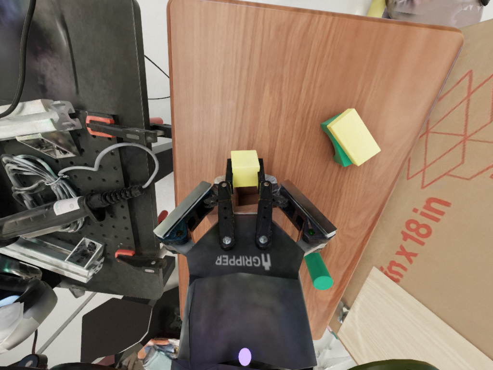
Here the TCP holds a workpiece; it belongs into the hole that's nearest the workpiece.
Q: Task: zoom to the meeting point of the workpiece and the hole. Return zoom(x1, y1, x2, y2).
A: zoom(200, 140, 300, 240)
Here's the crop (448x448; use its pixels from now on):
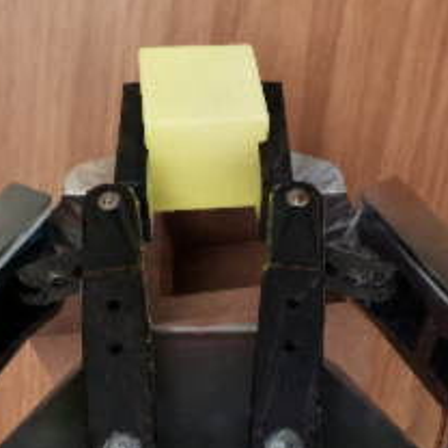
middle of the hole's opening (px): [215, 246]
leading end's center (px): [200, 169]
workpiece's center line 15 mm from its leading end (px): [202, 126]
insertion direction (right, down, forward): [0.17, 0.71, 0.68]
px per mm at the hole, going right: 3.6
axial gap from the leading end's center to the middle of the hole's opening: 22.4 mm
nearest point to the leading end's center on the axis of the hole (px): [201, 187]
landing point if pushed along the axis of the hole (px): [214, 227]
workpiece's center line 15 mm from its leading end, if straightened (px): [190, 125]
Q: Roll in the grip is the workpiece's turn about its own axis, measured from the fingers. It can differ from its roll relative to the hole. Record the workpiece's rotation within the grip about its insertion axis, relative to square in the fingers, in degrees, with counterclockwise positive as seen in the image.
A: +5°
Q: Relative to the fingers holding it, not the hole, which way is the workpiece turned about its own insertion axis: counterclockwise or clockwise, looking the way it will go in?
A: Counterclockwise
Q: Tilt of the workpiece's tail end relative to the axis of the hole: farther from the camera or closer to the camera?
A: closer
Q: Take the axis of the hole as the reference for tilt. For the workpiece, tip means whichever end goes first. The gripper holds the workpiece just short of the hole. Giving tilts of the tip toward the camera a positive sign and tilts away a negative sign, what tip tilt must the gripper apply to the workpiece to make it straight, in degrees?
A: +4°
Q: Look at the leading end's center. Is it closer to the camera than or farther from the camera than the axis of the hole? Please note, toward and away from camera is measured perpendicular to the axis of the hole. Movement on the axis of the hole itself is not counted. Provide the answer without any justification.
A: farther
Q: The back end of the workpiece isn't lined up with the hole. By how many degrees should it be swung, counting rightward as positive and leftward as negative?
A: -11°
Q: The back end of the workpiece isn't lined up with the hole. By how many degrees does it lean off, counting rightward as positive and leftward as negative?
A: +11°
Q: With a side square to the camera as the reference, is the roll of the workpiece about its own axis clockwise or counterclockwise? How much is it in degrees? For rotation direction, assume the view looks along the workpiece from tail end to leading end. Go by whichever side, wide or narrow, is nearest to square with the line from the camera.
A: 6° counterclockwise
